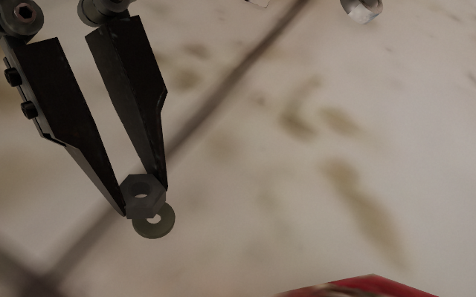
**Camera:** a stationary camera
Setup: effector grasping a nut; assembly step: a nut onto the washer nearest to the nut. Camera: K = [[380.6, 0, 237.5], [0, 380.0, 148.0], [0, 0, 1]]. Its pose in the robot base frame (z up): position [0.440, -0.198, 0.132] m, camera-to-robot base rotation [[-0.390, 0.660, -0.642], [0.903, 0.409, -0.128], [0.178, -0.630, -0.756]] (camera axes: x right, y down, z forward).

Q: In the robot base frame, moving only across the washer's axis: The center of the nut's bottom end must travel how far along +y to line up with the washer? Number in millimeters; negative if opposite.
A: 4.6
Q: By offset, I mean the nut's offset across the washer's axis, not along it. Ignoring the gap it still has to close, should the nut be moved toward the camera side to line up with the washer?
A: Yes
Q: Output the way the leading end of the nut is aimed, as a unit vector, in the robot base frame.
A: [0.06, 0.09, -0.99]
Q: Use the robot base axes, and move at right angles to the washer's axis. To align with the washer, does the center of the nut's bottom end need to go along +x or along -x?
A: -x
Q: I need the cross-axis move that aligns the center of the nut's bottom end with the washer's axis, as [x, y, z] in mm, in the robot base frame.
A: [-0.9, 4.6, 0.0]
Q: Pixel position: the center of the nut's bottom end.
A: (141, 202)
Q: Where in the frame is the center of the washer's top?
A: (153, 217)
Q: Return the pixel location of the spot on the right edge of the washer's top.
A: (175, 216)
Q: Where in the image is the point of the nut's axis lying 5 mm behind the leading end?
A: (140, 194)
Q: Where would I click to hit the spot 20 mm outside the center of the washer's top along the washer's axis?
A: (154, 187)
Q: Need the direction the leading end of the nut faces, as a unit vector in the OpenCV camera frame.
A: [-0.12, 0.70, 0.70]
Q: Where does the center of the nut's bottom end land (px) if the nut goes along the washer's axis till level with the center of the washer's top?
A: (141, 213)
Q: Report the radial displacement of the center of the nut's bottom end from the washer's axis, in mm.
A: 4.7 mm
